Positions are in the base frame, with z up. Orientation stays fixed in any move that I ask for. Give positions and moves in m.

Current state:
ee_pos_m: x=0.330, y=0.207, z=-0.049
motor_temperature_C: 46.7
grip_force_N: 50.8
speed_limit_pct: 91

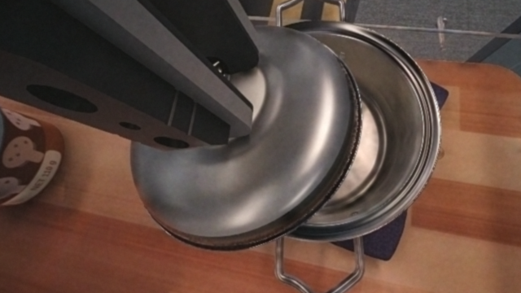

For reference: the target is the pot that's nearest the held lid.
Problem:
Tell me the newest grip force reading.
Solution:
50.8 N

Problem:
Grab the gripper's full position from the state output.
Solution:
x=0.330, y=0.207, z=-0.049

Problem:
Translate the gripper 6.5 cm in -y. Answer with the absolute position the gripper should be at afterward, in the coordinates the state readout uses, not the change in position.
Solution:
x=0.330, y=0.142, z=-0.049
